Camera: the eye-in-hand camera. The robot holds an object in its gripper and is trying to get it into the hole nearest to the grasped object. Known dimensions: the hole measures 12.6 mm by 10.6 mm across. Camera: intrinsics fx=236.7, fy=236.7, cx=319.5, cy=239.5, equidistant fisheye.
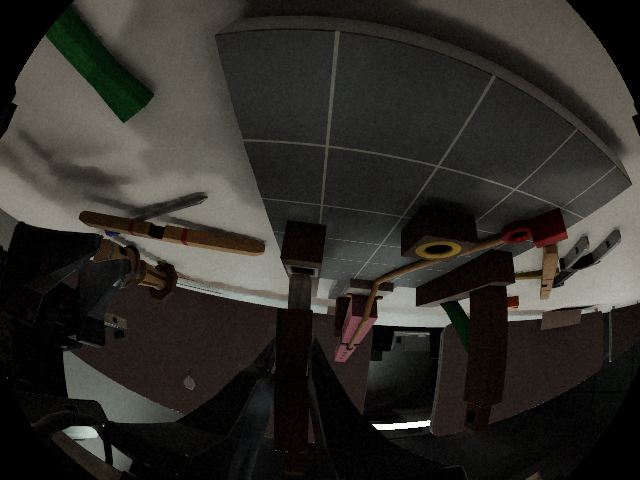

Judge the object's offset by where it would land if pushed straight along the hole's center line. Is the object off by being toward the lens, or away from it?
Toward the lens, 4.7 mm.

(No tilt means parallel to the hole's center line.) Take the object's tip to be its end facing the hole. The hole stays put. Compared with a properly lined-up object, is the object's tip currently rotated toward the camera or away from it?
The tip is rotated 3° toward the camera.

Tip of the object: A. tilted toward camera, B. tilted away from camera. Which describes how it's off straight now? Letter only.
A

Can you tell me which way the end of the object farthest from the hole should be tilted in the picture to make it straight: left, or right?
Left

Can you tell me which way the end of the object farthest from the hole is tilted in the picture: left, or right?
Right
